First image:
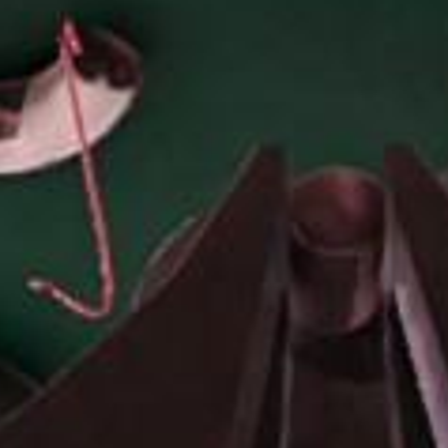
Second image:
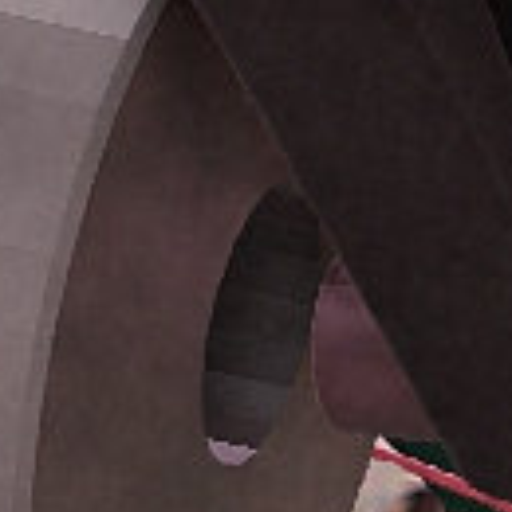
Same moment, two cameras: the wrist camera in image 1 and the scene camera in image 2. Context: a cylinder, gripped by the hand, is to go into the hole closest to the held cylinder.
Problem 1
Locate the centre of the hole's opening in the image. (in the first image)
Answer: (356, 329)
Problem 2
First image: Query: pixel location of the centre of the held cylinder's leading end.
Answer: (330, 295)
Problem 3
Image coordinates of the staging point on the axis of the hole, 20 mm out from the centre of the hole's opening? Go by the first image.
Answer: (374, 216)
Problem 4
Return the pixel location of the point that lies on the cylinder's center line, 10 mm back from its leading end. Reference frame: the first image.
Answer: (335, 250)
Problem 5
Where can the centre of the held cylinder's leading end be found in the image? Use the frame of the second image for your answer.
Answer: (347, 333)
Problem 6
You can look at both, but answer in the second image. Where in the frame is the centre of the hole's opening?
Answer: (264, 321)
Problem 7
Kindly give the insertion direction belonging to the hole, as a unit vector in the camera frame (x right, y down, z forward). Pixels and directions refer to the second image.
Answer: [-0.97, -0.22, 0.11]
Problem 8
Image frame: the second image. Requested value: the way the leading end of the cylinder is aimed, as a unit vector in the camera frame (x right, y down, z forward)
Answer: [-0.98, -0.09, 0.17]
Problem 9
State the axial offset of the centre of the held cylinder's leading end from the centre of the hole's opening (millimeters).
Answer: 3.3
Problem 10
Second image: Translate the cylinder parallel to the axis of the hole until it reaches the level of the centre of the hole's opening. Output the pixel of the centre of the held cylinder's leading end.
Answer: (290, 320)
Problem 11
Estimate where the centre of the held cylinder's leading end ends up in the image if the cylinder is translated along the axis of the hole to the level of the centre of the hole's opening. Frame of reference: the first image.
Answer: (328, 312)
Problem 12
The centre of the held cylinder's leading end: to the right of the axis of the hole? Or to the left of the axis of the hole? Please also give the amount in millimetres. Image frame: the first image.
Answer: 3.5 mm left
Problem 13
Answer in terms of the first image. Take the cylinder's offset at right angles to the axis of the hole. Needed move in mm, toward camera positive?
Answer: 2.0 mm
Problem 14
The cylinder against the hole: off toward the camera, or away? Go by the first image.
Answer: away
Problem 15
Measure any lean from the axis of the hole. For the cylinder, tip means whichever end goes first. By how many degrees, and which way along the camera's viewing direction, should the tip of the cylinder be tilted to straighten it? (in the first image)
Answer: 8° toward the camera
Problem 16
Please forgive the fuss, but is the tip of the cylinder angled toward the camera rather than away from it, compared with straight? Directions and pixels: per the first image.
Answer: No
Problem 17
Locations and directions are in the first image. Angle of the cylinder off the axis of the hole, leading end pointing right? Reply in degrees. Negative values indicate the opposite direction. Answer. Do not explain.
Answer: 0
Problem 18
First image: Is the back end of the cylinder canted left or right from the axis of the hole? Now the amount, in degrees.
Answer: 0°
